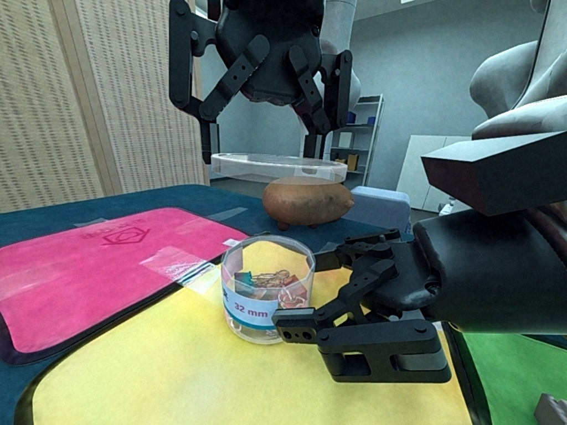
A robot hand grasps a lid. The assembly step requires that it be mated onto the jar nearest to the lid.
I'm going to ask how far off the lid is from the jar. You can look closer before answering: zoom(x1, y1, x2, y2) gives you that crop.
zoom(120, 100, 410, 390)
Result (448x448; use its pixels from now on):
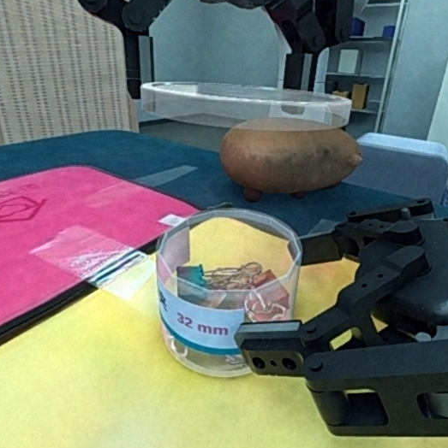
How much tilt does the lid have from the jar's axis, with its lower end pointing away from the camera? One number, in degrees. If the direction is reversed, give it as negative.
-1
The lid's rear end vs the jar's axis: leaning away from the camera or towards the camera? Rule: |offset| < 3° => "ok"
ok
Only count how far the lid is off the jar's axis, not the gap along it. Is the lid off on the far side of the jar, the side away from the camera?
No
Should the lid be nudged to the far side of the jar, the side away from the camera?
Yes
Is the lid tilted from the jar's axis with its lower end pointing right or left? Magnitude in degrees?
1° left
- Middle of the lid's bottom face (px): (246, 110)
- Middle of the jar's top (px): (230, 242)
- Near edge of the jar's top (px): (227, 292)
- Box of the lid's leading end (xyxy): [141, 98, 347, 130]
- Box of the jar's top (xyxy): [159, 210, 299, 292]
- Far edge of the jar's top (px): (232, 210)
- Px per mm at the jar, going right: 1.5
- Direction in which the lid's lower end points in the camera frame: [-0.07, 0.94, 0.34]
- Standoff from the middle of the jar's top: 88.8 mm
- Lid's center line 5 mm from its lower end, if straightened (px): (246, 100)
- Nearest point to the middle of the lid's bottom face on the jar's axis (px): (235, 105)
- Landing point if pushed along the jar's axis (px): (239, 256)
